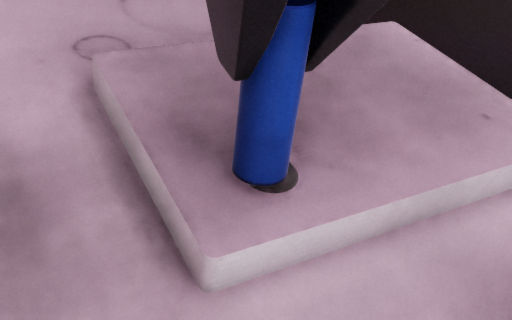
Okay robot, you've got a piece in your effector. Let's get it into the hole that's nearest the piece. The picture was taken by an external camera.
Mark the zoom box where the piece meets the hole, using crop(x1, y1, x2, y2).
crop(120, 0, 420, 300)
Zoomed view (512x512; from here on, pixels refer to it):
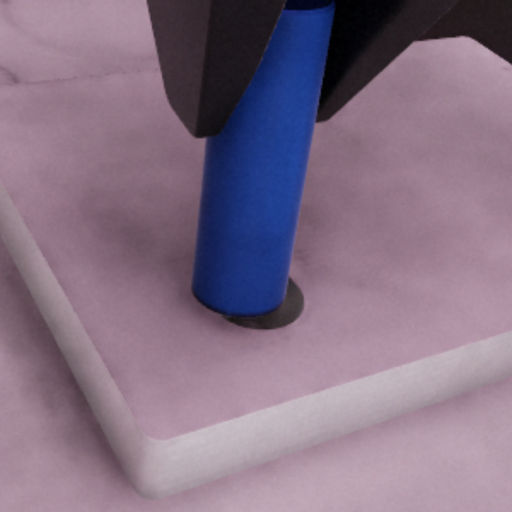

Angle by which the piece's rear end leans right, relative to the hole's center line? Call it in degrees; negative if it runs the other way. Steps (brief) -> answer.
Lower end at (238, 291)
30 mm back along its center line: (260, 128)
If it were straight, that would be at (268, 137)
The difference has a component of 10.0 px left
At about 6.73 px/mm, that's 10.0 / 6.73 = 1.5 mm
Its rear end leans asin(1.5 / 30) = 3° that way, so its lower end points right
=> -3

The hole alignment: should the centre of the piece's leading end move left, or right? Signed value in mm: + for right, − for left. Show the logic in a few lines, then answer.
Lower end at (238, 291), hole at (254, 294)
Gap along the axis ≈ 2.2 mm
Pushed straight in, it lands at (236, 301)
Its miss has a component of 16.9 px left
Scale that way ≈ 5.84 px/mm
Offset = 16.9 / 5.84 = 2.9 mm
=> 2.9

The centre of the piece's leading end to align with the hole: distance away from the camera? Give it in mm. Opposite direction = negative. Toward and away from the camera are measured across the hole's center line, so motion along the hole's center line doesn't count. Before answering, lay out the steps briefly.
Lower end at (238, 291), hole at (254, 294)
Gap along the axis ≈ 2.2 mm
Pushed straight in, it lands at (236, 301)
Its miss has a component of 10.6 px closer to the camera
Scale that way ≈ 3.74 px/mm
Offset = 10.6 / 3.74 = 2.8 mm
=> 2.8

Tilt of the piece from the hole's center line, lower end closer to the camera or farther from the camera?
closer

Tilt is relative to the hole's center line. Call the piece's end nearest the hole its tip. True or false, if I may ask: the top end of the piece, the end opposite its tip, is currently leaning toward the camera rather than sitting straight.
False
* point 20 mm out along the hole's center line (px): (274, 199)
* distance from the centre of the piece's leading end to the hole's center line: 4.1 mm
